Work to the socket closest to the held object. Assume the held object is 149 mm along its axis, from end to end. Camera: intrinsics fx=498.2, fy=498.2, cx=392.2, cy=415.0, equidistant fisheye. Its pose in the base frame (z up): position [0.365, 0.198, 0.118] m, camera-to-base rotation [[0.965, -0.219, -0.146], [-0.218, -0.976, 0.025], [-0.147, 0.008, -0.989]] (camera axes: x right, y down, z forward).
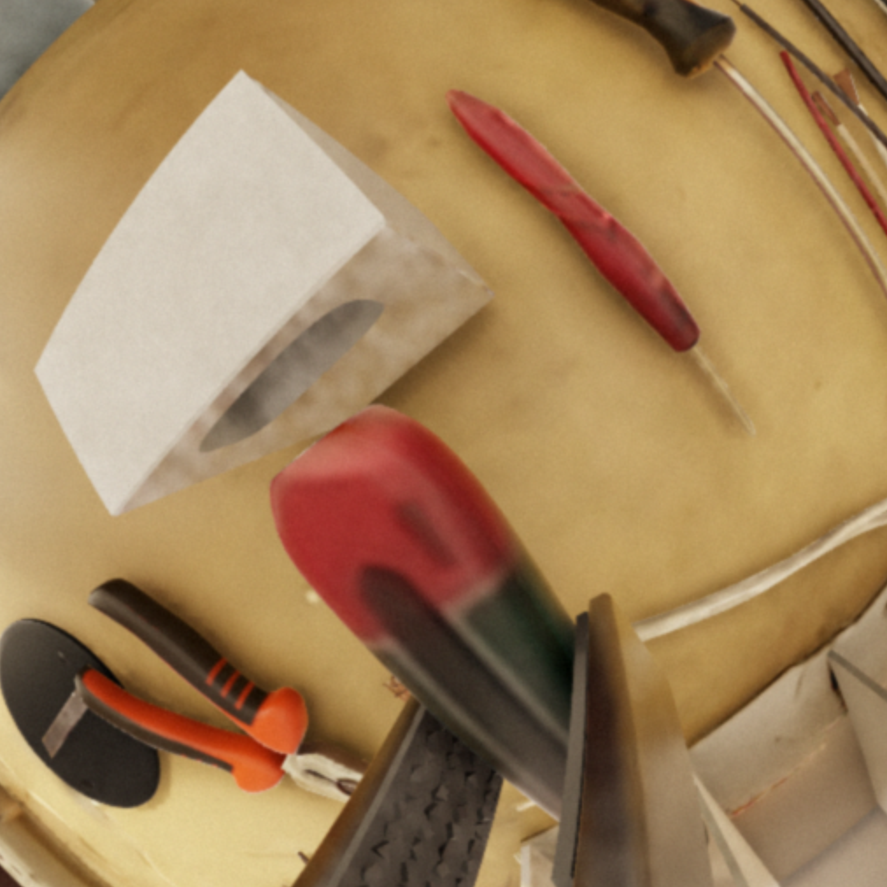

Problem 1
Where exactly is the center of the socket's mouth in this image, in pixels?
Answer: (289, 380)
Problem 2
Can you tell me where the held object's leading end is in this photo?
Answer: (320, 441)
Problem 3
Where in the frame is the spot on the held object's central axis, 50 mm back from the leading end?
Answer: (510, 675)
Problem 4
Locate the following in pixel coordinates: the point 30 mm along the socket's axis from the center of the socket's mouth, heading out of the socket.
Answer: (415, 544)
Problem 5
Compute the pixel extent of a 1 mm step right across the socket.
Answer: 6.8
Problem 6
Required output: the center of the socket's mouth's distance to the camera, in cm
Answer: 7.4 cm
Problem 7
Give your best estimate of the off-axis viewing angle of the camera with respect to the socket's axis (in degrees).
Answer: 75 degrees
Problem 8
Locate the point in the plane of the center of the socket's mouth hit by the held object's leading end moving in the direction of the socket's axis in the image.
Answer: (283, 392)
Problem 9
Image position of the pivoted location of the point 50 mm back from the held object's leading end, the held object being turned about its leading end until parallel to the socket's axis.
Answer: (516, 686)
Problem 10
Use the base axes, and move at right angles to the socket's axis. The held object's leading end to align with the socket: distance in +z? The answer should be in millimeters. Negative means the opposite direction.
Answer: 2.7
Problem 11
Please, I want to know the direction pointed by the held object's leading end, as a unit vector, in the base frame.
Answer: [-0.42, 0.91, 0.08]
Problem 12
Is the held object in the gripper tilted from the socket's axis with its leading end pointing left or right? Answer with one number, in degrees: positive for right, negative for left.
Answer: 0
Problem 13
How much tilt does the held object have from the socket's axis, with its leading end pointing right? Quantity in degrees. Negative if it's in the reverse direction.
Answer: 0
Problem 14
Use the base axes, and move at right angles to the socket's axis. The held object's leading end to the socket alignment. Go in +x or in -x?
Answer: +x
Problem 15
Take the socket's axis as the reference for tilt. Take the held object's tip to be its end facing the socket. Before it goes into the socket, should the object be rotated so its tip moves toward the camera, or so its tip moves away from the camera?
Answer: It should be rotated so its tip moves away from the camera.
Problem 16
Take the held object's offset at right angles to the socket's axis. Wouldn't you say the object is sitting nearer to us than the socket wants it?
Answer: No
